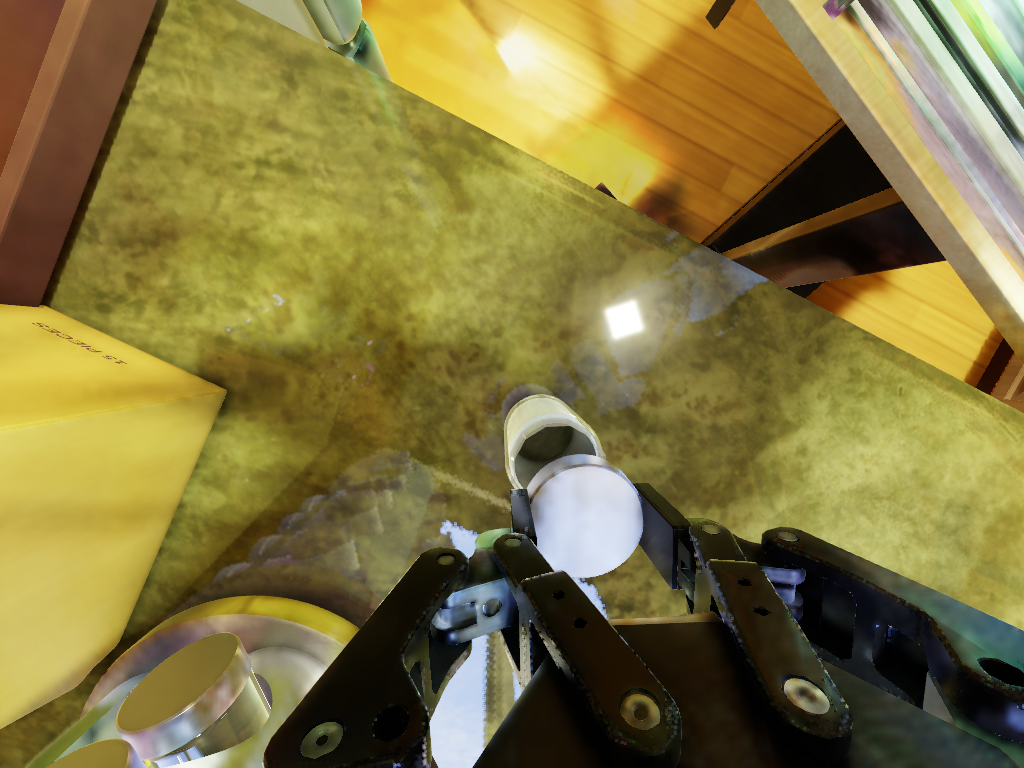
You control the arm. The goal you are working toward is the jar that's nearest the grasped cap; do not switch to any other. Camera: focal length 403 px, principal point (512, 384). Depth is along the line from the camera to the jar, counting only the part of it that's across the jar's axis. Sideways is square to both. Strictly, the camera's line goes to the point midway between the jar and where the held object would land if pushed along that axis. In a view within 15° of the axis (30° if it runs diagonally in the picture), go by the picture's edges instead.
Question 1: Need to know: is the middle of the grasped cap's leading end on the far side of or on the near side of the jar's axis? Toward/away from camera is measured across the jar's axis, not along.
Far side
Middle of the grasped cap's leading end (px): (578, 508)
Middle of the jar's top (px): (558, 469)
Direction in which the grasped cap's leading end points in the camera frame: [-0.03, -0.09, 1.00]
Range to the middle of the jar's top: 16.6 cm
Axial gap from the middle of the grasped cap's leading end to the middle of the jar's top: 3 mm
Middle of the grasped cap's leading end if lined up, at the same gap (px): (559, 471)
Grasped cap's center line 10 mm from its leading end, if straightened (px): (584, 519)
